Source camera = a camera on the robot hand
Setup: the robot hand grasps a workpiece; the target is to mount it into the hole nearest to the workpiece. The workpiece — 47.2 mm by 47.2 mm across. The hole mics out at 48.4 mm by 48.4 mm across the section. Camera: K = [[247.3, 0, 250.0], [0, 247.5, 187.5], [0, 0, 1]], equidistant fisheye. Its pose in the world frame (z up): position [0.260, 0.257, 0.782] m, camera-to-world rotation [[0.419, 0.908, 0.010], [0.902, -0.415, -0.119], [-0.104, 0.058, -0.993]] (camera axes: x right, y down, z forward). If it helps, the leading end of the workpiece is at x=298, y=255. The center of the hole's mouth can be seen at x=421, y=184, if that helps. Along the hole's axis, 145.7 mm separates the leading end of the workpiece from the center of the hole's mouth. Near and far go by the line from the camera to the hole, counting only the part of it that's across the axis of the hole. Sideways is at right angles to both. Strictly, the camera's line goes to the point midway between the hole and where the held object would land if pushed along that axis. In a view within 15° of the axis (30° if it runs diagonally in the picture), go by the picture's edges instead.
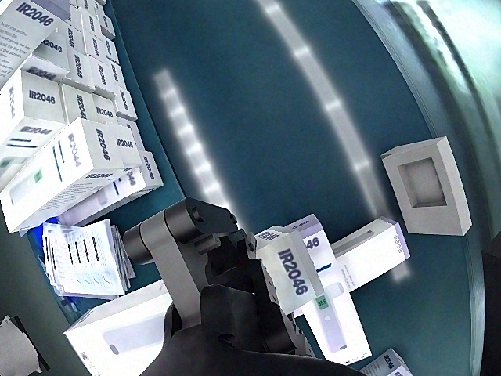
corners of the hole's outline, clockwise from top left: x=396, y=166, x=431, y=157, x=447, y=205, x=411, y=207
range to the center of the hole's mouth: 26.2 cm
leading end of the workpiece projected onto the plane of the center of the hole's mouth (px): x=418, y=176
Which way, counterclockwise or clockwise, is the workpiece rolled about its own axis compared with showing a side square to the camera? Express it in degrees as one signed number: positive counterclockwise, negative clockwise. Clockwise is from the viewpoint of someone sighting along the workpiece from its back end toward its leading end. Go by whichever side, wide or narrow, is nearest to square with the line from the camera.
-19.4
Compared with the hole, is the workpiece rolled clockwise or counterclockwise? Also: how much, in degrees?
0.2° clockwise
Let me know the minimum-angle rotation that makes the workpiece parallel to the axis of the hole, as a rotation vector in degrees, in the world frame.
[1, 0, 0]
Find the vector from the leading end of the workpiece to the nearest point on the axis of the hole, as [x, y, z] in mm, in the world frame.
[9.1, 0.0, 0.0]
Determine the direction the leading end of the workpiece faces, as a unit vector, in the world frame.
[0.00, 0.94, -0.35]
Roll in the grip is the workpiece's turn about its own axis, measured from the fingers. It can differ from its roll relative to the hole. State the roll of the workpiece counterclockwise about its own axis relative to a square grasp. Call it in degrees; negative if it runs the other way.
2.1
